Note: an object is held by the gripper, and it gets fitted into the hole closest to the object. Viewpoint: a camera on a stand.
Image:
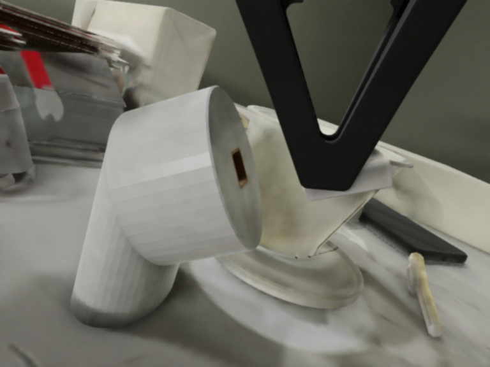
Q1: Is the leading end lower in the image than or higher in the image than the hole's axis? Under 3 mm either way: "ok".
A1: Lower
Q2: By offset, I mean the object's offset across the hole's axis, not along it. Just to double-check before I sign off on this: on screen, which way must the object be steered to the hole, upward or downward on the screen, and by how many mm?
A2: Upward, 9.8 mm
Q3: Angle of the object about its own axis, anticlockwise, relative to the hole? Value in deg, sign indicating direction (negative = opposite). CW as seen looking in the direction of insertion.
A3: 13
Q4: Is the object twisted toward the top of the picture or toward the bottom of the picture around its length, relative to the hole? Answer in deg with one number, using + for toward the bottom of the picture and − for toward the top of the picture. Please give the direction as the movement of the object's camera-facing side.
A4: 13
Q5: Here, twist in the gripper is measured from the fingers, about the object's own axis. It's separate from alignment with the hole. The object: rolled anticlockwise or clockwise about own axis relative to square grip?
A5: Anticlockwise
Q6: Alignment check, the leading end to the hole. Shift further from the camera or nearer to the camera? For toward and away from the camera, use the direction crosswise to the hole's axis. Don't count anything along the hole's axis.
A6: Further
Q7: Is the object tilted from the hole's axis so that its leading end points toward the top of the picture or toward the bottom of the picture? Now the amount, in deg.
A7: 0 degrees
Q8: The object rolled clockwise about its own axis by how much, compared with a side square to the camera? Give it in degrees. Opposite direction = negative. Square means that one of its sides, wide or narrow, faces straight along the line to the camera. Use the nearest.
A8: -24
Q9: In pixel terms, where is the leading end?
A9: (300, 183)
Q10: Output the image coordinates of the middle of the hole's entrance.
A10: (239, 167)
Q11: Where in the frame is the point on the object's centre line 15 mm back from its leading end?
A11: (347, 173)
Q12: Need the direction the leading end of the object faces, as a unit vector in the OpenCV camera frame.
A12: [-0.95, 0.21, 0.22]
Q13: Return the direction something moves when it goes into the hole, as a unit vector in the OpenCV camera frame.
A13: [-0.95, 0.21, 0.23]
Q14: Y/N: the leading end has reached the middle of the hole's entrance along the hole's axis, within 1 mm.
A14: No
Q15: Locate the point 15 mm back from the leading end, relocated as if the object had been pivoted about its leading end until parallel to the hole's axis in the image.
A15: (347, 173)
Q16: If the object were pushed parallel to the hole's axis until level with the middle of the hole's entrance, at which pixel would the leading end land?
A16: (241, 195)
